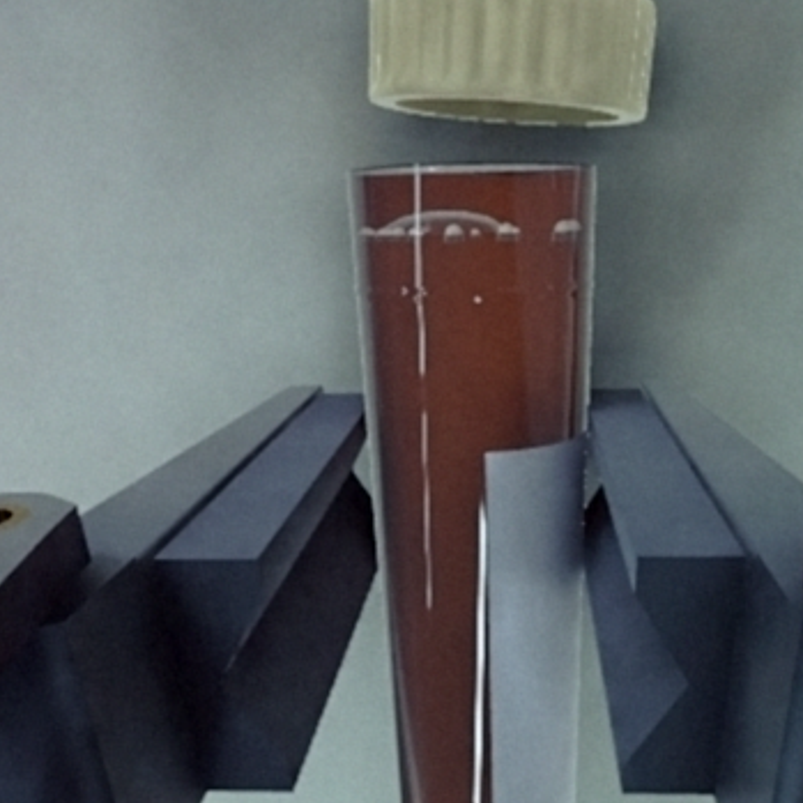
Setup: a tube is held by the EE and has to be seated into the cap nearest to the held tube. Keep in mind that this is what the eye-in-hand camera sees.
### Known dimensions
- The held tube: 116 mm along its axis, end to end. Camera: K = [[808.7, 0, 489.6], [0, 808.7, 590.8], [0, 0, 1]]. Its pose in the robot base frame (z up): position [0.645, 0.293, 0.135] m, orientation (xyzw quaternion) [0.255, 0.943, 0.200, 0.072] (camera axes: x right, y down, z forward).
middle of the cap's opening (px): (507, 110)
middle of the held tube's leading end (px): (471, 169)
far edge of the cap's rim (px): (504, 120)
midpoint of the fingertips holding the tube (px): (481, 470)
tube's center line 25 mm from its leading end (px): (476, 396)
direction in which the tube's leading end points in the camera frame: [-0.02, -0.91, -0.41]
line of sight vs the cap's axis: 85°
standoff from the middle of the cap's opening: 7.2 mm
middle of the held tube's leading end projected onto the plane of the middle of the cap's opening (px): (474, 93)
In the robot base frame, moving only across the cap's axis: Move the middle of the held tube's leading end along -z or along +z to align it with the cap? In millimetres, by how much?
Hard to tell from this view: somewhere between 20.0 mm -z and 7.0 mm -z. I'd look again from closer, or from another side.
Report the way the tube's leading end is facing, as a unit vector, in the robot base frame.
[-0.50, -0.87, 0.00]
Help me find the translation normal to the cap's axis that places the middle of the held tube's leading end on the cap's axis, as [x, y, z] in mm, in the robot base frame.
[-2.9, 1.5, -16.9]
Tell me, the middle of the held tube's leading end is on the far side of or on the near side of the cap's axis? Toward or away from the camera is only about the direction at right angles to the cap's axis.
near side
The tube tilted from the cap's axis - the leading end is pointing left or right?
left
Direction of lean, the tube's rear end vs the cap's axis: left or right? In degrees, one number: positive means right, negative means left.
+4
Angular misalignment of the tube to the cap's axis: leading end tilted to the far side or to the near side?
far side
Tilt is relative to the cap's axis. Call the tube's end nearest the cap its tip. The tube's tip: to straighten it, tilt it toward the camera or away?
Toward, by 2°.
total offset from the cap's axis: 17.2 mm
